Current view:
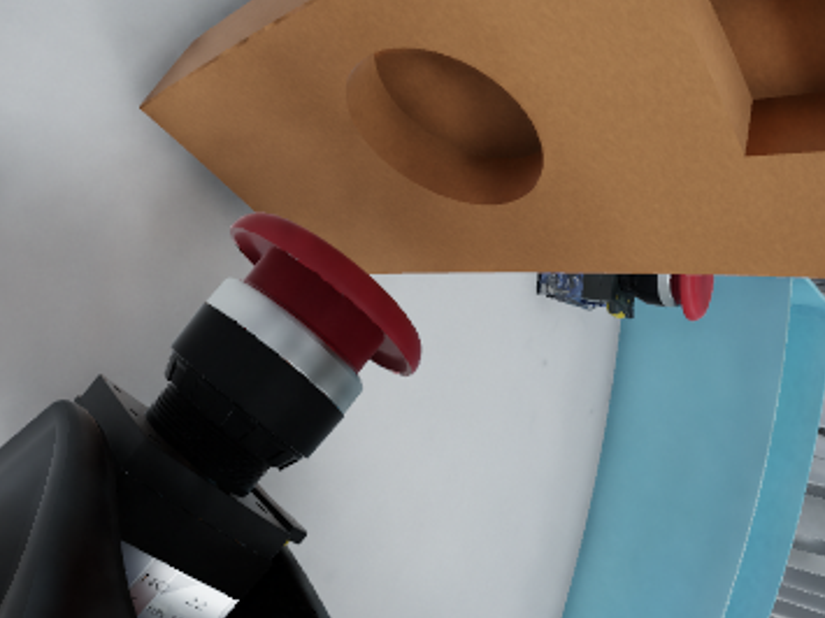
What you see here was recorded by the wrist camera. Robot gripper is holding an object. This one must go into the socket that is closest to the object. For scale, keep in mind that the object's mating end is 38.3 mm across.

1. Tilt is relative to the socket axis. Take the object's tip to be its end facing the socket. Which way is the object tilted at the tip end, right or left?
Right
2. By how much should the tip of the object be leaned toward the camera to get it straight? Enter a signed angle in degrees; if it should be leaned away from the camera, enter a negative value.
-10°
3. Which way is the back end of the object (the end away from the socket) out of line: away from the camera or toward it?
Away from the camera
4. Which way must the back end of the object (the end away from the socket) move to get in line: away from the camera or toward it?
Toward it
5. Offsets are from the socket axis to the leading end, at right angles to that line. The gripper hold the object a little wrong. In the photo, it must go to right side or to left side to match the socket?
Right side
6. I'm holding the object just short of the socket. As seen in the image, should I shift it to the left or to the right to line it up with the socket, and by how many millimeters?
To the right, 2.7 mm
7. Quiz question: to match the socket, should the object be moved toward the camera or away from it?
Toward it
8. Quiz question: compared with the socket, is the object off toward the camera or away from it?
Away from it
